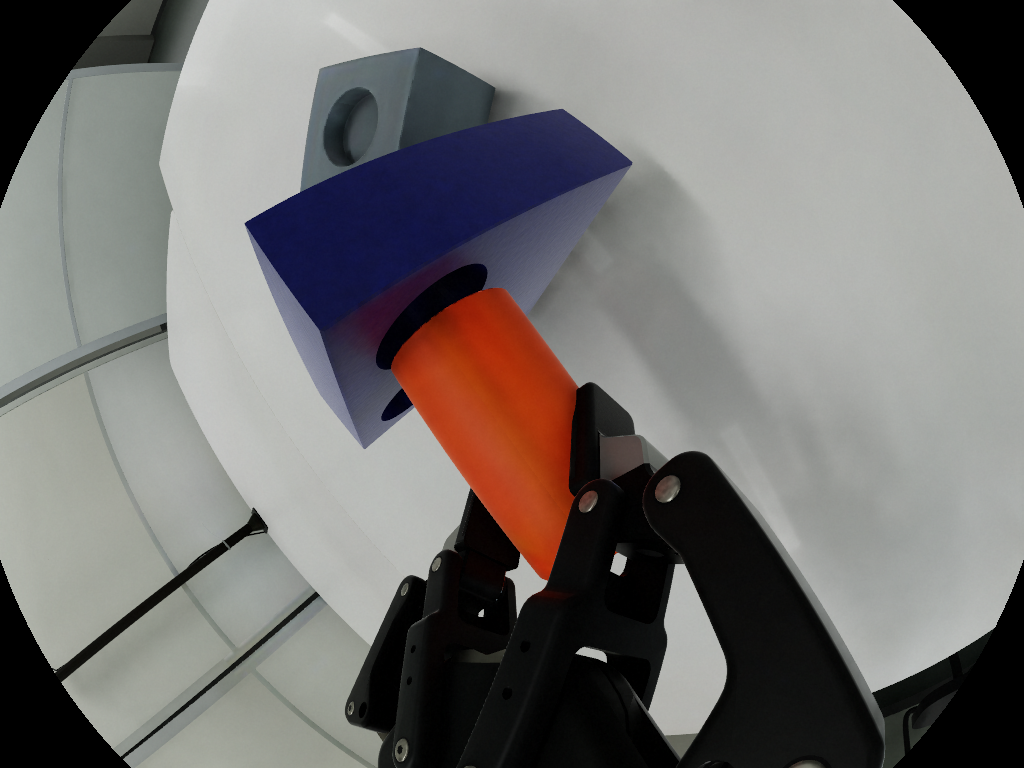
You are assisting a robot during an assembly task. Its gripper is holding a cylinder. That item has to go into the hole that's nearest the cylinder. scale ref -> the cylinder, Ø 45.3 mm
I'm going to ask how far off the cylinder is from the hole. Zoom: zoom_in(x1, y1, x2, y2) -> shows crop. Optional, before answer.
zoom_in(300, 230, 660, 590)
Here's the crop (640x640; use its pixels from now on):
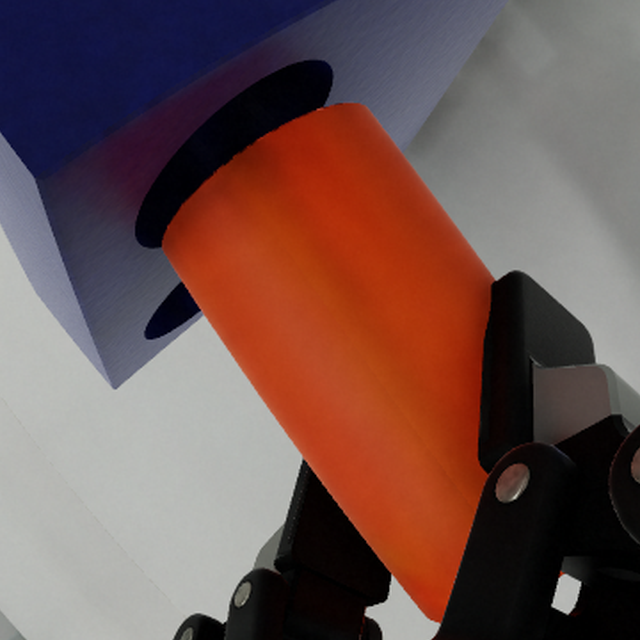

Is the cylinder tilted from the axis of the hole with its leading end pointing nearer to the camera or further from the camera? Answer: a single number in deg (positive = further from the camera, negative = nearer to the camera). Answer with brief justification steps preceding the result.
If it were straight, the cylinder would be seen about 75° from end-on
It's seen about 74° from end-on
Its rear end leans 75 - 74 = 1° nearer to the camera, so its leading end points further from the camera
Answer: 1

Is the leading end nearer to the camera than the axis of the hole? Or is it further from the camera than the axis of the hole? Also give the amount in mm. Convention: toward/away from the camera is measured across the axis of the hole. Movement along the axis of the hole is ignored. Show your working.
Leading end at [267, 182], hole at [238, 158]
Gap along the axis ≈ 6.2 mm
Pushed straight in, it lands at [245, 159]
Its miss has a component of 5.8 px further from the camera
Scale that way ≈ 1.68 px/mm
Offset = 5.8 / 1.68 = 3.5 mm
Answer: 3.5 mm further

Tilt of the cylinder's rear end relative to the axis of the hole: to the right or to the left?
Left
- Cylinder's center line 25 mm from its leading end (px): [346, 294]
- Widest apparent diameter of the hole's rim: 261 px
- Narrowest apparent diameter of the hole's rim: 82 px
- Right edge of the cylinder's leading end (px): [369, 111]
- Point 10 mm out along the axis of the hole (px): [274, 197]
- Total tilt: 8°
